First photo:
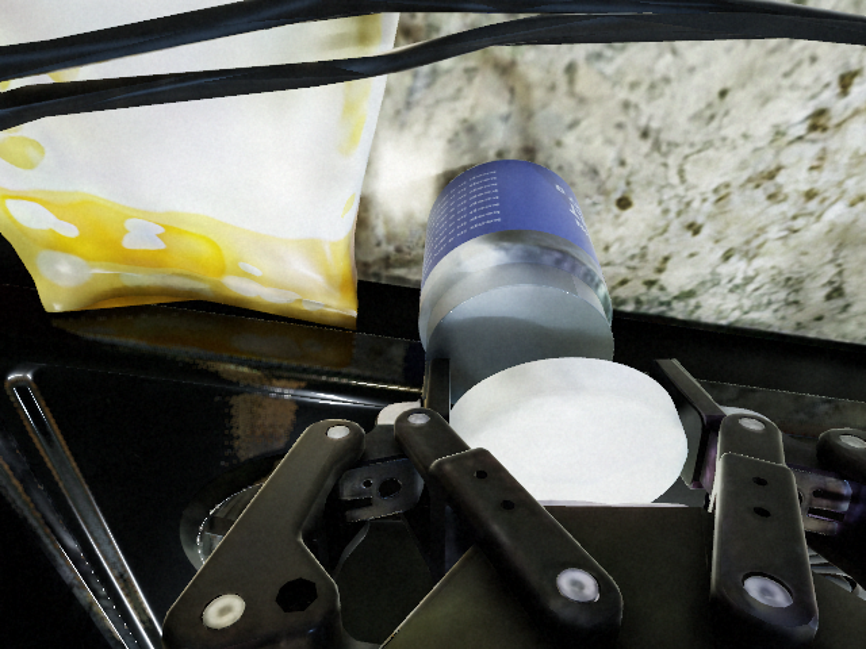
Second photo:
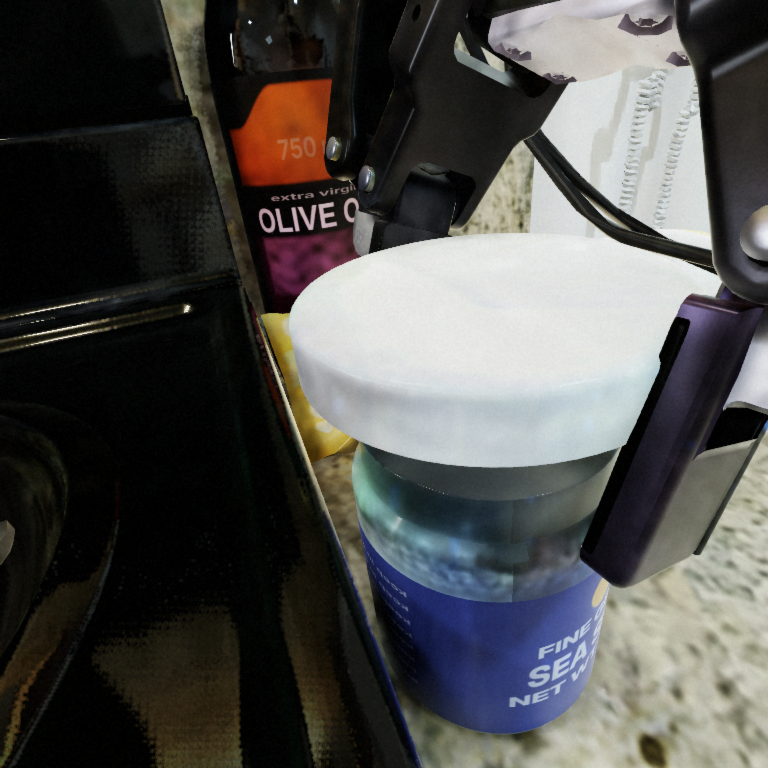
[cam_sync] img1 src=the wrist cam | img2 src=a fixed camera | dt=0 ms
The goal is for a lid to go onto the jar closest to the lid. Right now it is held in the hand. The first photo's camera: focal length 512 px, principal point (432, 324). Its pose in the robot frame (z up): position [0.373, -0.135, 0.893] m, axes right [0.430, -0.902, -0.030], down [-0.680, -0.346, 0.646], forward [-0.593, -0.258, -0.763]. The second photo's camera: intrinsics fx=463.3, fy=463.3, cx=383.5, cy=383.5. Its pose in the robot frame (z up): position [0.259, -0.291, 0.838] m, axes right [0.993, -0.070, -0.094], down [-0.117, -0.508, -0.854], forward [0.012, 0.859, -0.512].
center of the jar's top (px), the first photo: (518, 361)
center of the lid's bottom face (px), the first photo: (556, 437)
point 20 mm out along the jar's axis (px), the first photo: (525, 411)
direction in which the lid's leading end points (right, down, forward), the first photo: [0.03, -0.66, 0.75]
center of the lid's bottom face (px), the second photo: (481, 343)
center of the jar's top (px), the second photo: (482, 403)
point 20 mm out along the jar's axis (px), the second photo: (483, 323)
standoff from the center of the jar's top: 22.0 mm
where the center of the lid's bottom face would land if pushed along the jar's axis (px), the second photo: (480, 439)
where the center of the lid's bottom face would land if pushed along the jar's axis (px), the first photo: (546, 381)
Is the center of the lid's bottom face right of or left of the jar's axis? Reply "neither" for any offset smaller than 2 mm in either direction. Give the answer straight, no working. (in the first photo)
right
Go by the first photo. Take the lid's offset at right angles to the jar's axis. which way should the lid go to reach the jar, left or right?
left
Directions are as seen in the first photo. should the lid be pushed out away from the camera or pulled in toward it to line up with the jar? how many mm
pulled in toward the camera, 10.9 mm
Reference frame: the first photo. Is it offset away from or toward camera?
Away
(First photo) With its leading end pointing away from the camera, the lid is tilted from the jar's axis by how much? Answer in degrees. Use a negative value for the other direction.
-1
